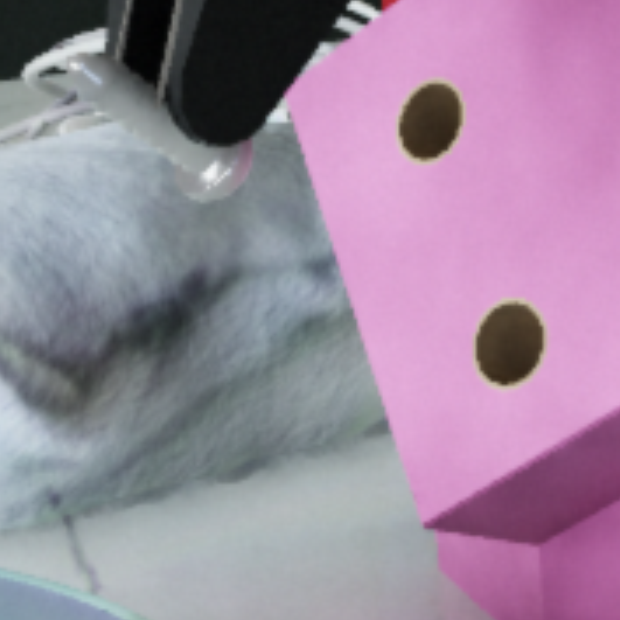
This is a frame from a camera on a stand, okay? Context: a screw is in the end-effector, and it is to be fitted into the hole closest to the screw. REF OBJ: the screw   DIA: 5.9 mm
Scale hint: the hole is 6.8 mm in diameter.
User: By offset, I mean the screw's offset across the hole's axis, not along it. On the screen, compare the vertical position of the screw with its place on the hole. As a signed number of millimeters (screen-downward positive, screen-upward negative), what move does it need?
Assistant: +6.1 mm
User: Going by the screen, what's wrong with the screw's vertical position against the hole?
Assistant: It's high
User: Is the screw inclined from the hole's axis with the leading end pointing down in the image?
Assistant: yes
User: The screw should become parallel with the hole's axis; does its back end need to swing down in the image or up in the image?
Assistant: down
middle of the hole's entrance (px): (509, 343)
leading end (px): (227, 168)
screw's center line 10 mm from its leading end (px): (127, 99)
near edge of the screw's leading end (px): (256, 176)
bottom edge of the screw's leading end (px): (207, 208)
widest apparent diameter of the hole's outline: 84 px
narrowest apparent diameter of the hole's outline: 66 px
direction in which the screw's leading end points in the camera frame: [0.55, 0.37, 0.75]
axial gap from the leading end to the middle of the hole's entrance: 34.5 mm
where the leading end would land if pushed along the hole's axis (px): (523, 269)
